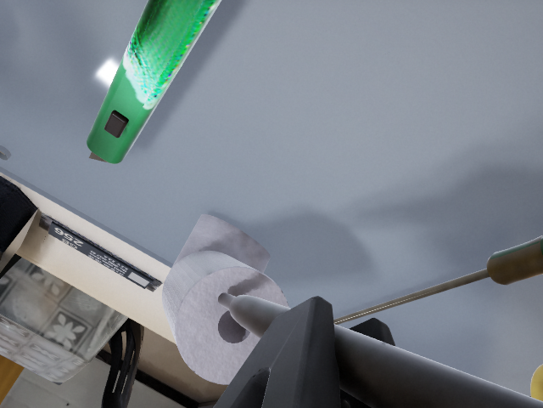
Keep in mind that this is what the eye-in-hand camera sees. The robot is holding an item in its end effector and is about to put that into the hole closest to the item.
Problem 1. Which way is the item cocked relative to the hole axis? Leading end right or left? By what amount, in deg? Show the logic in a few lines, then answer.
Leading end at (224, 299)
50 mm back along its center line: (287, 329)
If it were straight, that would be at (266, 340)
The difference has a component of 20.6 px right
At about 4.55 px/mm, that's 20.6 / 4.55 = 4.5 mm
Its back end leans asin(4.5 / 50) = 5° that way, so its leading end points left
Answer: 5° left
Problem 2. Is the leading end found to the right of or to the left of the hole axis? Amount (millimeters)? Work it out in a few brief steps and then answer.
Leading end at (224, 299), hole at (235, 326)
Gap along the axis ≈ 3.1 mm
Pushed straight in, it lands at (222, 297)
Its miss has a component of 12.6 px left
Scale that way ≈ 3.22 px/mm
Offset = 12.6 / 3.22 = 3.9 mm
Answer: 3.9 mm left
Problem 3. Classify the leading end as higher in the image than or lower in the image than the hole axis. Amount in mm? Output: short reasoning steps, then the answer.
Leading end at (224, 299), hole at (235, 326)
Gap along the axis ≈ 3.1 mm
Pushed straight in, it lands at (222, 297)
Its miss has a component of 29.0 px toward the top of the picture
Scale that way ≈ 3.27 px/mm
Offset = 29.0 / 3.27 = 8.9 mm
Answer: 8.9 mm higher
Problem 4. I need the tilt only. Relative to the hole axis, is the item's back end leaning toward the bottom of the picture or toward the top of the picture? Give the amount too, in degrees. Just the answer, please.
2° up
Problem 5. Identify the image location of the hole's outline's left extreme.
(217, 327)
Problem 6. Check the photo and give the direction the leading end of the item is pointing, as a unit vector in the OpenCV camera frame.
[-0.35, 0.04, 0.94]
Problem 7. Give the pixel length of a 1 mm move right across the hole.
3.2
